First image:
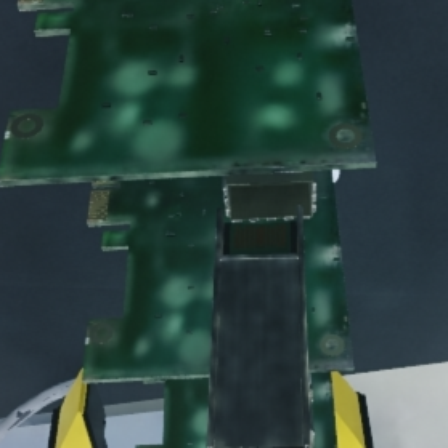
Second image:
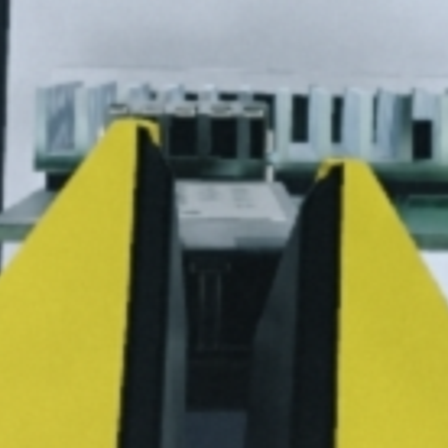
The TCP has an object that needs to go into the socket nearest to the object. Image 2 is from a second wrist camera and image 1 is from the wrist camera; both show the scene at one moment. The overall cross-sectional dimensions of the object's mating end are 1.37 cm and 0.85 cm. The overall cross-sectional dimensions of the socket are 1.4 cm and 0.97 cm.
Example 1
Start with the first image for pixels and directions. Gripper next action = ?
Swing the object's back end 2° to the right, pivoting on its leading end. Move the object 2 mm to the right and 5 mm further from the camera. Then push it straight in.

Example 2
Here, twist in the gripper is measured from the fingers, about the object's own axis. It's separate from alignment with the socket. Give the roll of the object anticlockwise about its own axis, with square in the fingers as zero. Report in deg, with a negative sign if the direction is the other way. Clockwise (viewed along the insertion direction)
5
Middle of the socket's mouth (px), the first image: (270, 201)
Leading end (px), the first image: (260, 218)
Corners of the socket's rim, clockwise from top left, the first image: (227, 185), (312, 181), (311, 215), (230, 219)
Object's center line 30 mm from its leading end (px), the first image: (260, 392)
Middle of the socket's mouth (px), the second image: (184, 171)
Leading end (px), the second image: (200, 230)
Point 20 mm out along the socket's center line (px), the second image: (176, 184)
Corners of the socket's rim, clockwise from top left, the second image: (105, 114), (266, 117), (263, 229), (102, 225)
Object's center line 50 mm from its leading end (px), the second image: (208, 303)
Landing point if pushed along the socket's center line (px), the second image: (202, 224)
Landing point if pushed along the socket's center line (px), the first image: (259, 185)

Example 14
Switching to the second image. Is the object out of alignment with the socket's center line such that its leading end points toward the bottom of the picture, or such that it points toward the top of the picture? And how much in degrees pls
Up, 1°

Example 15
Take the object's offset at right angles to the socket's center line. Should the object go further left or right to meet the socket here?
left

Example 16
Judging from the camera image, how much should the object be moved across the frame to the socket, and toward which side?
2 mm toward the left
